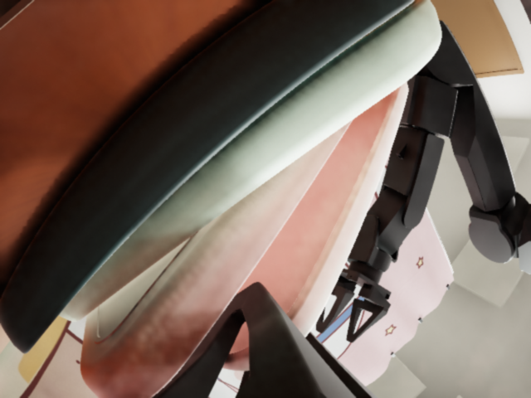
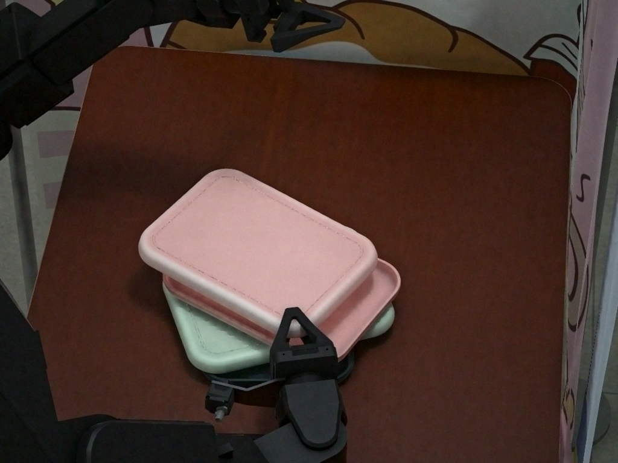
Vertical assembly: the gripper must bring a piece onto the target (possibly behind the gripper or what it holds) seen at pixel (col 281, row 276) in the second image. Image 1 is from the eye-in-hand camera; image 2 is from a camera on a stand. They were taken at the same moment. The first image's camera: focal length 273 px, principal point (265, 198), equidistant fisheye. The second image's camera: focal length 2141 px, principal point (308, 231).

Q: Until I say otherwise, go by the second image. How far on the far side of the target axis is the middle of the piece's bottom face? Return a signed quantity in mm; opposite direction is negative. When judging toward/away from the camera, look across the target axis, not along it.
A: 18
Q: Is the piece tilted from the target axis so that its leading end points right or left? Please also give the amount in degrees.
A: Right, 1°
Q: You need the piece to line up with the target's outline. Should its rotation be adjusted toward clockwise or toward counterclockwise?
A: It should be adjusted toward counterclockwise.
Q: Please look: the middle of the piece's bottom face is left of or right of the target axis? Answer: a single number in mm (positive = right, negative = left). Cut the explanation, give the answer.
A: -26
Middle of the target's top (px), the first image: (229, 190)
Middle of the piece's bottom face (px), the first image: (274, 178)
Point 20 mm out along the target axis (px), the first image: (250, 212)
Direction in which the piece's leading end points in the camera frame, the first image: [-0.64, -0.70, -0.31]
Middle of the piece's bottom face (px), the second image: (257, 254)
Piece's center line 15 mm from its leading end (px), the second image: (257, 244)
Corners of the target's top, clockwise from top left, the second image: (236, 189), (413, 274), (329, 371), (148, 279)
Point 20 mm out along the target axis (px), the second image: (281, 264)
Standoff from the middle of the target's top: 18 mm
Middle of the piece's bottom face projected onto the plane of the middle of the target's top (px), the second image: (258, 265)
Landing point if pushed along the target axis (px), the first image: (256, 159)
